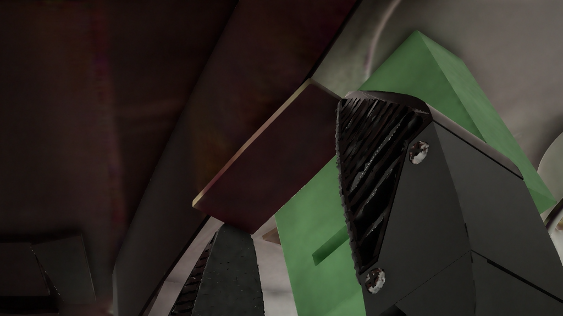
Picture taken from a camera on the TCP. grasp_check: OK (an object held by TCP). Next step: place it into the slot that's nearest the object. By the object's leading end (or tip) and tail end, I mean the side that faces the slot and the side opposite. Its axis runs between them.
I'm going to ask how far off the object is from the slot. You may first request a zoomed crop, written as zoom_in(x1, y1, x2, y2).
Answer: zoom_in(170, 6, 480, 316)
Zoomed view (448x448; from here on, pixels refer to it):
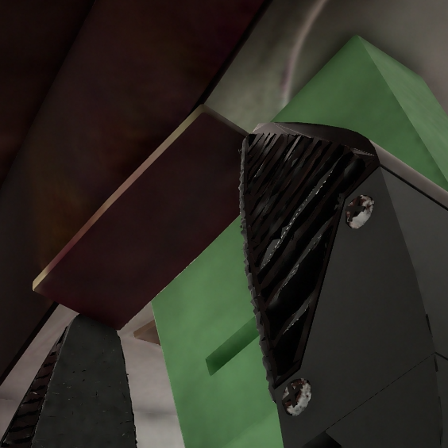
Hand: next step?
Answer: Swing the object's tail end 7° toward the bottom of the picture and 7° to the near side, pivoting on its leading end. Move the object 1.5 mm toward the bottom of the picture and 1.8 mm to the near side. Then guide it straight in.
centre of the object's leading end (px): (198, 254)
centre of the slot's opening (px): (291, 295)
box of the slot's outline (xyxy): [205, 202, 394, 377]
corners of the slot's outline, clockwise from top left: (205, 358), (384, 202), (394, 220), (210, 377)
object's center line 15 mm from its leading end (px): (142, 223)
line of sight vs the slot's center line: 47°
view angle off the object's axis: 61°
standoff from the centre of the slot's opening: 28.1 mm
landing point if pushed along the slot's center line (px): (288, 288)
